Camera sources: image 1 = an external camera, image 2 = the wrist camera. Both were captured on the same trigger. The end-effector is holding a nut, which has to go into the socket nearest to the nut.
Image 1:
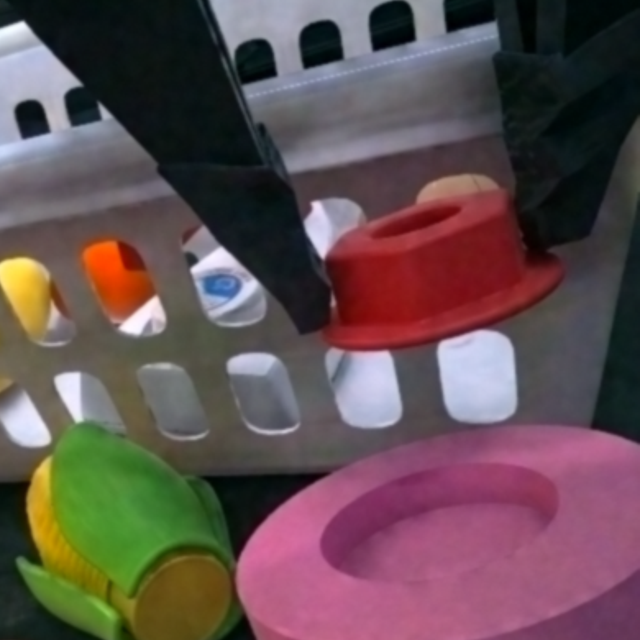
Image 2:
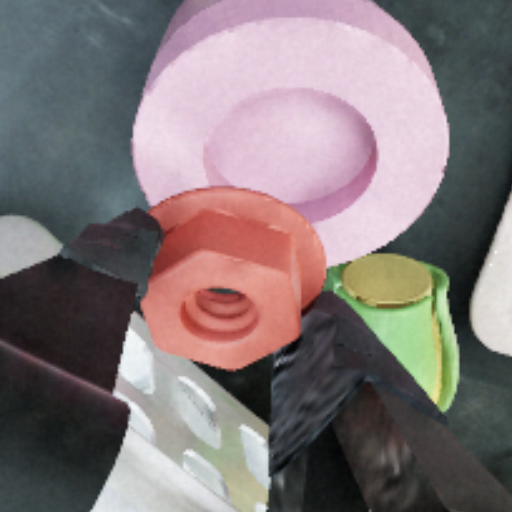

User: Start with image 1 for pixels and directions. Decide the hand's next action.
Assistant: Tilt the nut's rear end 2.4° left and 3.1° away from the camera, pivoting on its leading end. Shift the nut 10 mm left and 6 mm toward the camera. Then push it straight in.
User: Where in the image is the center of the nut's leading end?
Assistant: (435, 304)
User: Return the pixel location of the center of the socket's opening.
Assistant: (432, 517)
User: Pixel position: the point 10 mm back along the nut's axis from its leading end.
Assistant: (419, 240)
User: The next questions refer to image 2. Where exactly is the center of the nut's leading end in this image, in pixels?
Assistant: (225, 264)
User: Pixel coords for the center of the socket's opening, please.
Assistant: (290, 161)
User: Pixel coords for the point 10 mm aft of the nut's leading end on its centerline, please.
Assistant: (220, 304)
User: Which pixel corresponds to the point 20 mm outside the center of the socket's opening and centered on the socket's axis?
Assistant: (290, 228)
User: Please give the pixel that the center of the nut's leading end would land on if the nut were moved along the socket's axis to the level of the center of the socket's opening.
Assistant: (234, 157)
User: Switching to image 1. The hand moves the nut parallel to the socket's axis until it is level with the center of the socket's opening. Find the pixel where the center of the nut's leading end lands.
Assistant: (490, 485)
